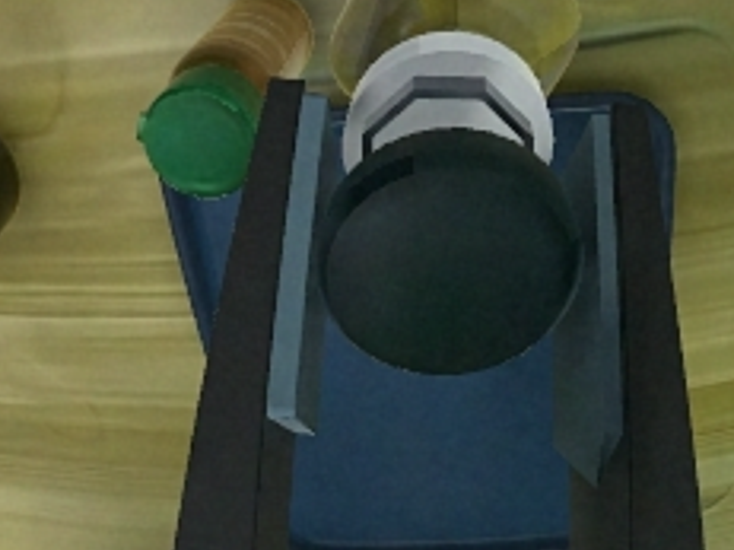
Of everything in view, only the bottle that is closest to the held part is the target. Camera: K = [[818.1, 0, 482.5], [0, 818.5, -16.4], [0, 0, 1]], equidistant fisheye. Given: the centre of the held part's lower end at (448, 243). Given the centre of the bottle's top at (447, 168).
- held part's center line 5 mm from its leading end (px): (449, 262)
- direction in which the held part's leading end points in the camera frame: [-0.06, -0.17, 0.98]
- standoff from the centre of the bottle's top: 20.5 mm
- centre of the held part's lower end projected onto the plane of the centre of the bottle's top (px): (448, 168)
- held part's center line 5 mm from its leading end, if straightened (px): (448, 265)
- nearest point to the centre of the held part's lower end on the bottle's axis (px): (447, 243)
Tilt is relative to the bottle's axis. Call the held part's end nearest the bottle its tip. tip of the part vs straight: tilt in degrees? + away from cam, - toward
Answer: +5°
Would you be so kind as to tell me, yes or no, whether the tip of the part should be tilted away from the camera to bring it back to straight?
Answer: No
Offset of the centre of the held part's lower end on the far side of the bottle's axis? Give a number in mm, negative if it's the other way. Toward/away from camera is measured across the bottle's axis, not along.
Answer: 0.0
